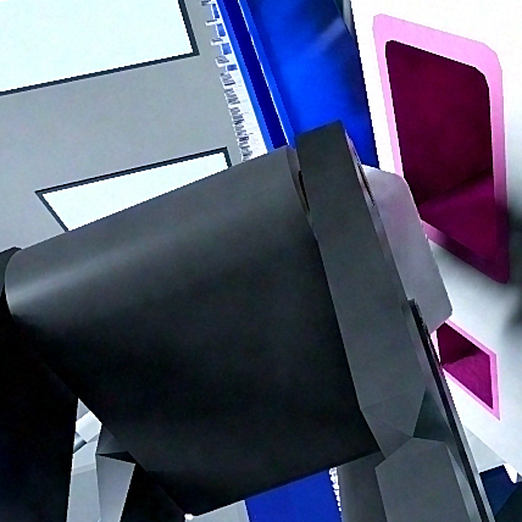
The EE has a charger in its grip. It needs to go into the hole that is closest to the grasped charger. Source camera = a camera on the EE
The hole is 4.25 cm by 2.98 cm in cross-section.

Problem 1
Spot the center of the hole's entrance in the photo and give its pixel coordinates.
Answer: [441, 154]
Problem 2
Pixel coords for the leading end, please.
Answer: [395, 235]
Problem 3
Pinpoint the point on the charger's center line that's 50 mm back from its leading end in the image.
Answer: [207, 389]
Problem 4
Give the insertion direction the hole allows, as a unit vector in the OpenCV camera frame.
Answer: [0.79, -0.47, 0.39]
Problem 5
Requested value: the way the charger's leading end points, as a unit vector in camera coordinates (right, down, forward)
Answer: [0.71, -0.59, 0.39]
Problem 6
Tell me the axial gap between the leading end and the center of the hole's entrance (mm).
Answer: 11 mm
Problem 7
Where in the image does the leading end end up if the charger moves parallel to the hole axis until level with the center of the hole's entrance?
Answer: [434, 212]
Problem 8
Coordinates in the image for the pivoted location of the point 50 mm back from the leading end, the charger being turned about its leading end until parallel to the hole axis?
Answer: [185, 357]
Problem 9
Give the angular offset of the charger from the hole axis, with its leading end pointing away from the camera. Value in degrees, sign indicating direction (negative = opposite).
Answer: 1
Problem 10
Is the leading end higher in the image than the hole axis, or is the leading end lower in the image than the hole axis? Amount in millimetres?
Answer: Lower, 10 mm
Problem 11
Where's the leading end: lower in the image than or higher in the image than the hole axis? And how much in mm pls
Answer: Lower, 10 mm
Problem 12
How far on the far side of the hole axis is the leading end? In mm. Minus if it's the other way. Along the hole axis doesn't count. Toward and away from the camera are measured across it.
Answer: 14
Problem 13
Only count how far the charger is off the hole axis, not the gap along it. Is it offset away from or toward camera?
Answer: Away
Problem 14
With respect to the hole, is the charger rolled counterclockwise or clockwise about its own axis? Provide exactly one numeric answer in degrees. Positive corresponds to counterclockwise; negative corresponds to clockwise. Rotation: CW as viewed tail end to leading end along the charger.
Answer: 8
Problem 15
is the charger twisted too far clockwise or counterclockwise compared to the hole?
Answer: counterclockwise
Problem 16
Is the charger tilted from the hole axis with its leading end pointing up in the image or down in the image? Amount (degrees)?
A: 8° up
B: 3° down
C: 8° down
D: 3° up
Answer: A
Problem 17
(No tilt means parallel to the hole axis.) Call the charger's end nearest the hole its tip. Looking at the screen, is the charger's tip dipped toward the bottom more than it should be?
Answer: No
